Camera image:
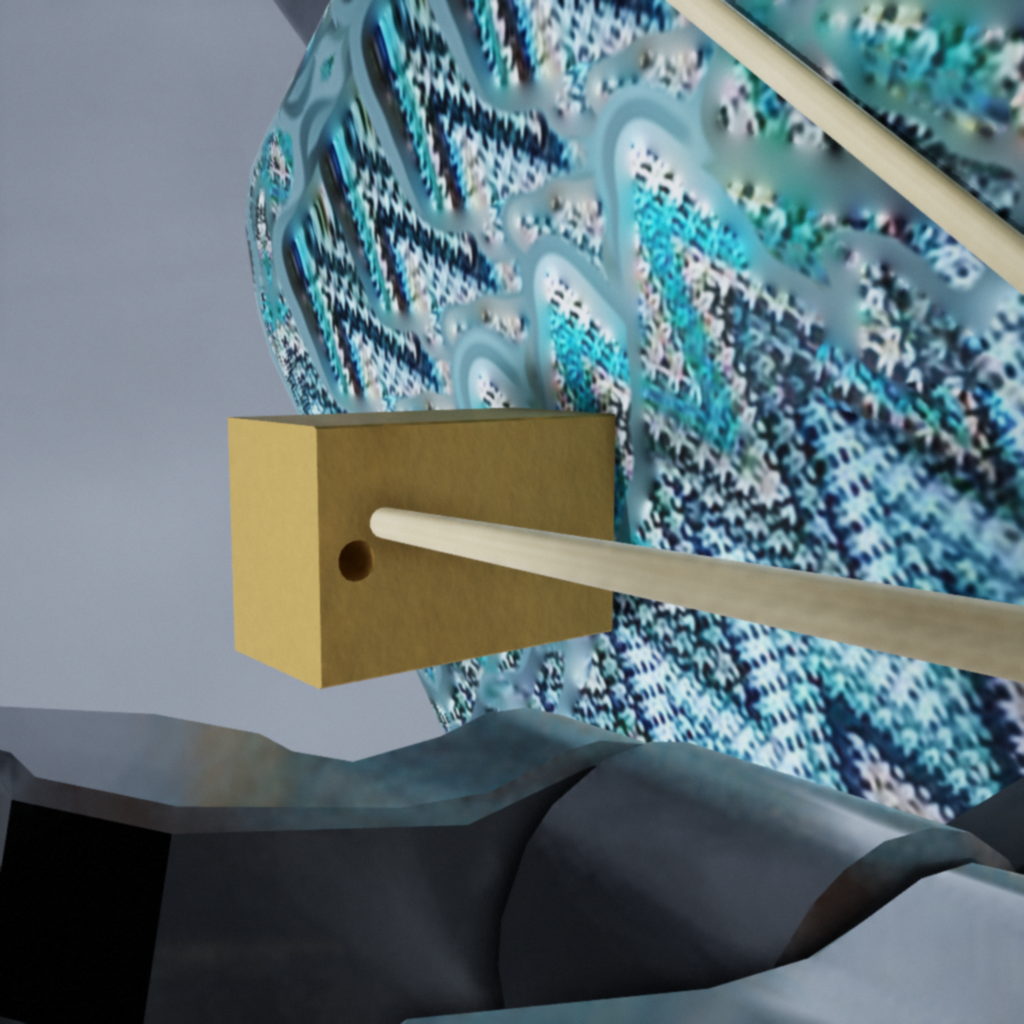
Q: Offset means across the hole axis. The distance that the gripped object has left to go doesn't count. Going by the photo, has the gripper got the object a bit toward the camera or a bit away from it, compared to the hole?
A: A bit toward the camera, 2.6 mm.
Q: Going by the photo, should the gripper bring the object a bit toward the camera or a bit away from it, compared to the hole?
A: A bit away from the camera, 2.6 mm.
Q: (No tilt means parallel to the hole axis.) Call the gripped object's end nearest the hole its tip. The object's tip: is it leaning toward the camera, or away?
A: away
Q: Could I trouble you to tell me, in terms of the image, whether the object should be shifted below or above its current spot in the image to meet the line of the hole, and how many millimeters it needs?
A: Below, 8.6 mm
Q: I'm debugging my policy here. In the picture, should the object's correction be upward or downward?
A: Downward
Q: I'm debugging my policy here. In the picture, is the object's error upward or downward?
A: Upward
